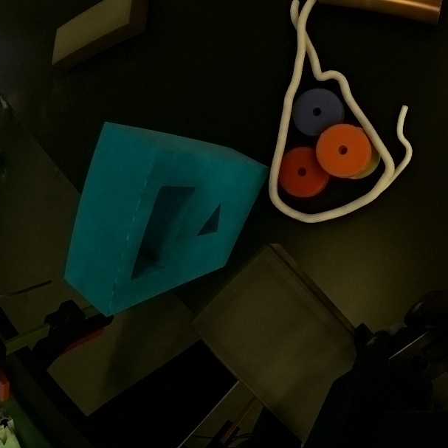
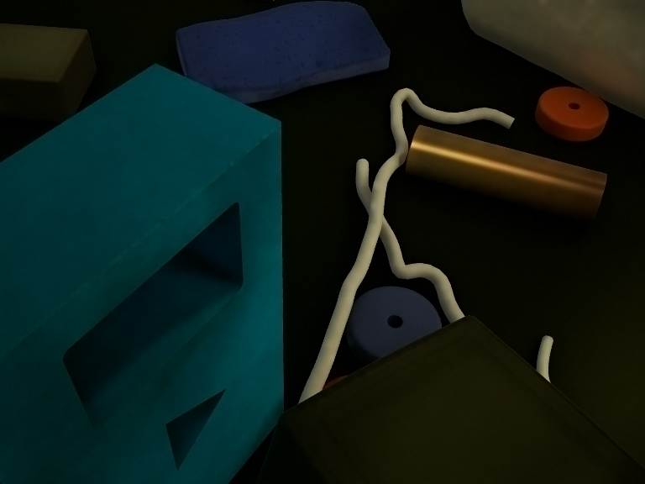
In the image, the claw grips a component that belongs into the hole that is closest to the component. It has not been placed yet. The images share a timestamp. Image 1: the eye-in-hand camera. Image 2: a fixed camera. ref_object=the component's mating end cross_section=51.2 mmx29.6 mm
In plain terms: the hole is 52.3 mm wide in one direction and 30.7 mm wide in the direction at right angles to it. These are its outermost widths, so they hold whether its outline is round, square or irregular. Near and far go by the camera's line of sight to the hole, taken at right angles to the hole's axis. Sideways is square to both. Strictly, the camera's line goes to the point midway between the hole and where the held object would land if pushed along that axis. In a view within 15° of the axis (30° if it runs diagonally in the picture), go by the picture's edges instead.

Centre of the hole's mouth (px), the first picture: [162, 232]
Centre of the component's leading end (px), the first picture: [233, 279]
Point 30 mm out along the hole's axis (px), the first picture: [206, 261]
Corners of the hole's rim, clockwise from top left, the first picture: [160, 186], [196, 186], [165, 268], [129, 280]
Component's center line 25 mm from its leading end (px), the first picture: [269, 320]
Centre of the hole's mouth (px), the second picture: [167, 314]
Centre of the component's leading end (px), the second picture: [361, 402]
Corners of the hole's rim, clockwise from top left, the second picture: [61, 355], [238, 199], [244, 285], [94, 435]
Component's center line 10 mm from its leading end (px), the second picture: [396, 440]
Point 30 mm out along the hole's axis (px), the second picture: [275, 382]
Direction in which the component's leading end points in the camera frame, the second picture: [-0.61, -0.60, 0.51]
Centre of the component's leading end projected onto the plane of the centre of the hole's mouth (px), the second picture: [173, 287]
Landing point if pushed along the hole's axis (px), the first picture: [156, 228]
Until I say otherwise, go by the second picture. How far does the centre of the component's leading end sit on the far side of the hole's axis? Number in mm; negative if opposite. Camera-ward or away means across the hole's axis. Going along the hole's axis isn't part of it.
-4.6
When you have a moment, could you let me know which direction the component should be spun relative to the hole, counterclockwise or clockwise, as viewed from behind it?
Counterclockwise
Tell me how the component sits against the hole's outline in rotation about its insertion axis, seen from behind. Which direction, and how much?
Clockwise, 13 degrees
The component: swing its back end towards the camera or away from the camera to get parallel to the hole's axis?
Away
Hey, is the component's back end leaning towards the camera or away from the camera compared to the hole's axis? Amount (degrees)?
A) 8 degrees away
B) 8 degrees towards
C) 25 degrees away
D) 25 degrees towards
B
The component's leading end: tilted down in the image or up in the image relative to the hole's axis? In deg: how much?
16 degrees up
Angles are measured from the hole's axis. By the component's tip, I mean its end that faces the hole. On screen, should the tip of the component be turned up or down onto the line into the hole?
down
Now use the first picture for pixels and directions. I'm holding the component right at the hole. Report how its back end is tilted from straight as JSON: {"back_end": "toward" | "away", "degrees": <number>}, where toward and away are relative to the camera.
{"back_end": "away", "degrees": 9}
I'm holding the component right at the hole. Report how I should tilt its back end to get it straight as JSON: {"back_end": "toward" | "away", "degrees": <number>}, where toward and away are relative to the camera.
{"back_end": "toward", "degrees": 9}
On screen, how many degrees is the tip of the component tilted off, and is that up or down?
16°, up
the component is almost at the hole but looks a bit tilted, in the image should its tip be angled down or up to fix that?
its tip should be angled down.
